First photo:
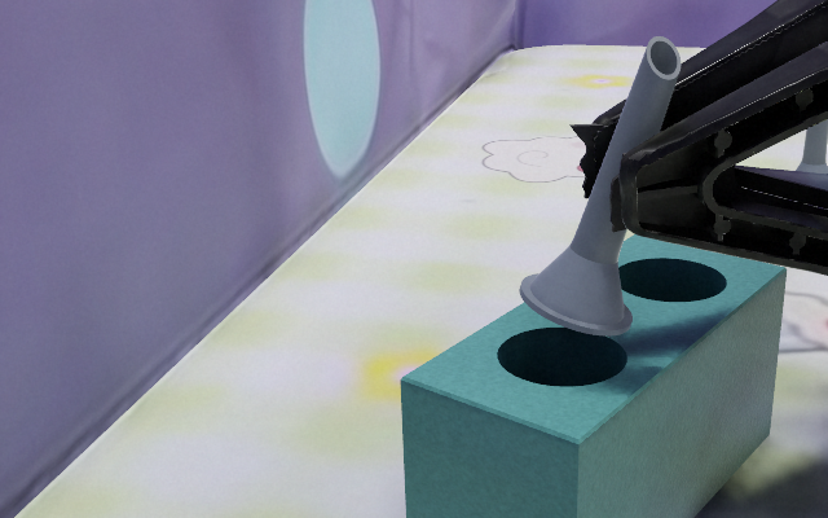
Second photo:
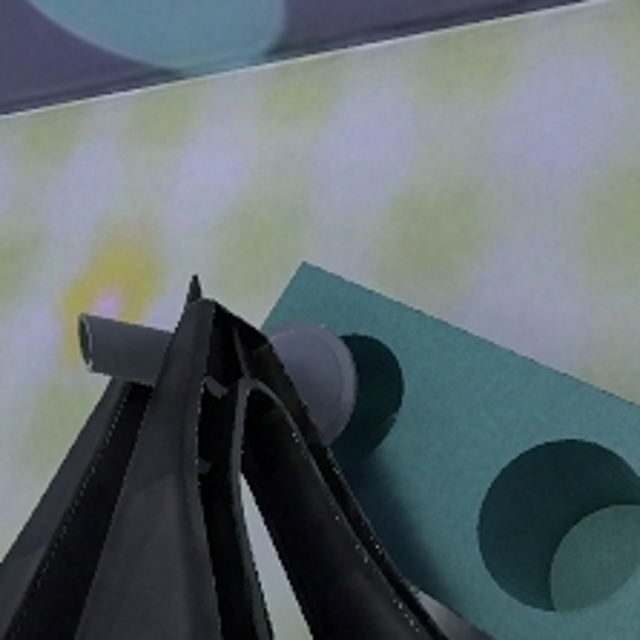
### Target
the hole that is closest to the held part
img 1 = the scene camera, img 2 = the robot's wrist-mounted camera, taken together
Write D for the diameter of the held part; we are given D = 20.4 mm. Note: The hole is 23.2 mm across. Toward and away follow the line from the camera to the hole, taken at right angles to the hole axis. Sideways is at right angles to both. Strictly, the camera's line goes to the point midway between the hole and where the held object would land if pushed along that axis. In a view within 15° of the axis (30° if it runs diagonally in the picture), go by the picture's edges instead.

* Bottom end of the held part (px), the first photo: x=574, y=306
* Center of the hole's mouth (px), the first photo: x=561, y=355
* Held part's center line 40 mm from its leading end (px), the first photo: x=652, y=90
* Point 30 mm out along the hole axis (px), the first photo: x=565, y=197
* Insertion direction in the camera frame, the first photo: [0.03, 0.93, 0.38]
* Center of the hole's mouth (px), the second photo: x=337, y=401
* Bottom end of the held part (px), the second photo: x=296, y=388
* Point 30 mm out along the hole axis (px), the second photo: x=227, y=316
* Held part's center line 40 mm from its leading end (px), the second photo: x=118, y=349
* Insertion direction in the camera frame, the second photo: [0.52, 0.40, 0.76]
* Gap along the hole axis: 10 mm
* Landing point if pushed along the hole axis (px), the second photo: x=331, y=413
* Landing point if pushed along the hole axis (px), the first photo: x=573, y=357

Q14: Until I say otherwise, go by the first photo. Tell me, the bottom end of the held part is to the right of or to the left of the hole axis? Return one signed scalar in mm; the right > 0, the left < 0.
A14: 2

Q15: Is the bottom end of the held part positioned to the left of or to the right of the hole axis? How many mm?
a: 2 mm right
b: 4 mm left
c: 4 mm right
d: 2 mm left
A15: a

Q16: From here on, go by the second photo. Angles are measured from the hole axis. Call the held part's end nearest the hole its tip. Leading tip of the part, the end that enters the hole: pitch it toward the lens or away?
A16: Toward the lens

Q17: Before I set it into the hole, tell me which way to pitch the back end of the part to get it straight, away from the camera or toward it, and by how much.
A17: Away from the camera by 11°
